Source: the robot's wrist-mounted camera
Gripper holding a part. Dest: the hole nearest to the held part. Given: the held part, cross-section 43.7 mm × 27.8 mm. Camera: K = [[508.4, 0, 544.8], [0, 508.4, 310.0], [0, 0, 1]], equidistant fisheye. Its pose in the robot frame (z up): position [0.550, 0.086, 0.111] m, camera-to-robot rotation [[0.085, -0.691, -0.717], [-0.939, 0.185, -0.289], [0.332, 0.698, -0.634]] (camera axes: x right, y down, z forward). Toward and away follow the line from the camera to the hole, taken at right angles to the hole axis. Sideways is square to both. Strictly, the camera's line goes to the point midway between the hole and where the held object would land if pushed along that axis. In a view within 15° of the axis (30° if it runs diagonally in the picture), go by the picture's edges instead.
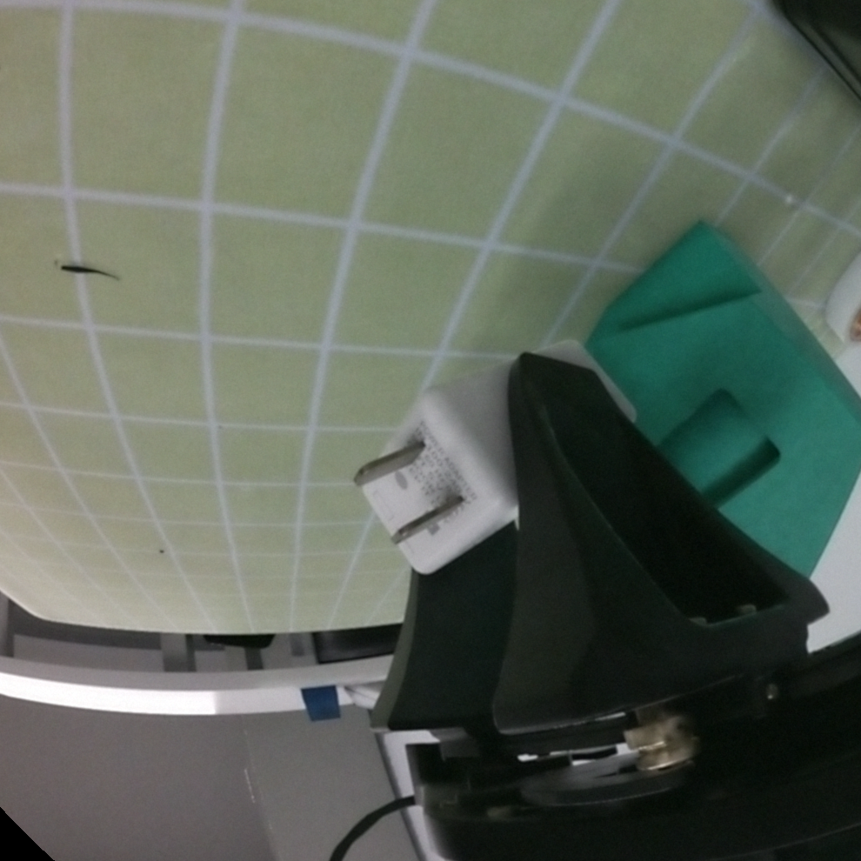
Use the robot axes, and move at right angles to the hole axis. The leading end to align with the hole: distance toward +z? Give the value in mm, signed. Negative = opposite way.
32
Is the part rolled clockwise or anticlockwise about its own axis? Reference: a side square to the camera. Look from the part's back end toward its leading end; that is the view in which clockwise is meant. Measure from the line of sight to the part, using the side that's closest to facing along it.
Anticlockwise
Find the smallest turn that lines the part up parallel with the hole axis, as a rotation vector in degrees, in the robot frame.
[-3, 2, 0]
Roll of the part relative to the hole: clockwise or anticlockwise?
Clockwise
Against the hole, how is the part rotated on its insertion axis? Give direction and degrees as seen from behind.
Clockwise 2°
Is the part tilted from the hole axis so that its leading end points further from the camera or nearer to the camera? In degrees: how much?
0°
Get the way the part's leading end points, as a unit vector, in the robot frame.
[-0.43, -0.80, -0.41]
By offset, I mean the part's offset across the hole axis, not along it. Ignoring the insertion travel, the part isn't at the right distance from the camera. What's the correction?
Bring it closer to the camera.
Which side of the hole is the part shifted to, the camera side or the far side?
The far side, 13 mm.
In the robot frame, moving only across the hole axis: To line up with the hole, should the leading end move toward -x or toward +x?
+x
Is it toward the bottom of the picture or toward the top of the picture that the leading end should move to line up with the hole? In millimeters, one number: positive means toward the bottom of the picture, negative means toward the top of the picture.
33
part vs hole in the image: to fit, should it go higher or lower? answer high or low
low
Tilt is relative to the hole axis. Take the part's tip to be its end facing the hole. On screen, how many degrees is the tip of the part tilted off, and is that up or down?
3°, up
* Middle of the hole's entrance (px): (701, 464)
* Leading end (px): (563, 419)
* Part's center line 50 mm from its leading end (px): (429, 490)
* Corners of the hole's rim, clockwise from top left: (627, 468), (721, 383), (785, 457), (681, 534)
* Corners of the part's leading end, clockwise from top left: (577, 336), (642, 412), (551, 490), (499, 423)
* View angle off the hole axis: 30°
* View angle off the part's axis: 39°
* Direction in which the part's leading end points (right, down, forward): [0.58, -0.14, 0.80]
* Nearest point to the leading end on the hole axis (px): (662, 501)
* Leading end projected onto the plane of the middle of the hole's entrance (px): (614, 396)
